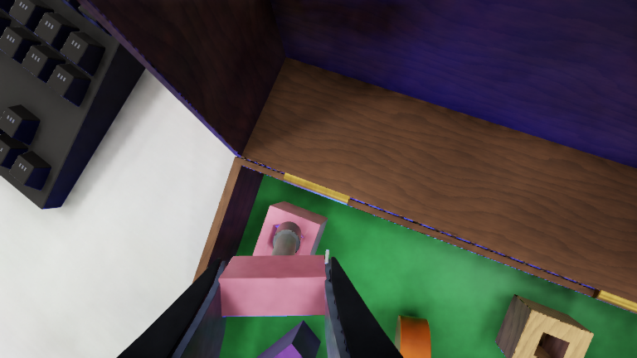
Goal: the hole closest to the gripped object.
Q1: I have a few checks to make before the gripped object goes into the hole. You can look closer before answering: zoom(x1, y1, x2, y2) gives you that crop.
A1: zoom(230, 180, 340, 290)
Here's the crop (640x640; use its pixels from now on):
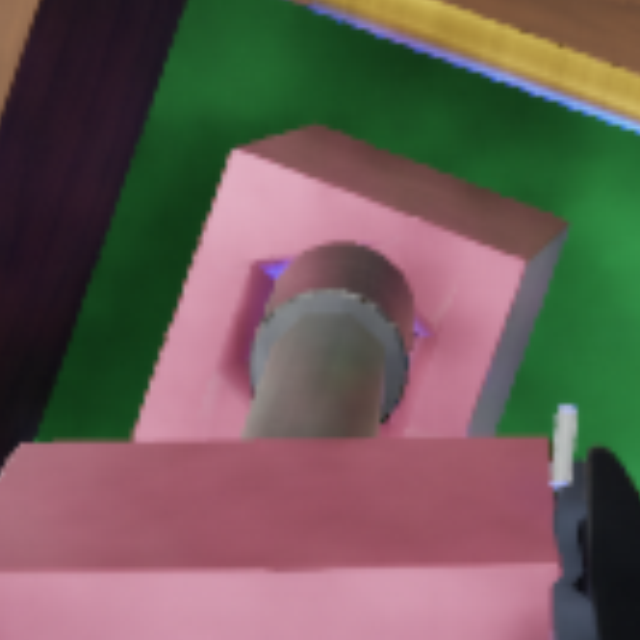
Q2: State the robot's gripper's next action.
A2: Swing the gripped object's rear end 10.1 degrees left and 6.8 degrees up in the image, pivoting on its leading end. Move the gripped object 2.9 mm left and 4.4 mm down in the image. Then push it straight in.
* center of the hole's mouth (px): (325, 352)
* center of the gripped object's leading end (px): (342, 311)
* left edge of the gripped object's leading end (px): (269, 313)
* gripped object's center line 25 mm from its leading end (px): (315, 420)
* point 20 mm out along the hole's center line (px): (254, 405)
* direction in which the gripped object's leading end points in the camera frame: [-0.01, -0.13, 0.99]
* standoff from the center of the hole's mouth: 6.0 mm
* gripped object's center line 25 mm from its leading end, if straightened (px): (248, 375)
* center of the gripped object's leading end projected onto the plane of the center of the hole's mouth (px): (360, 299)
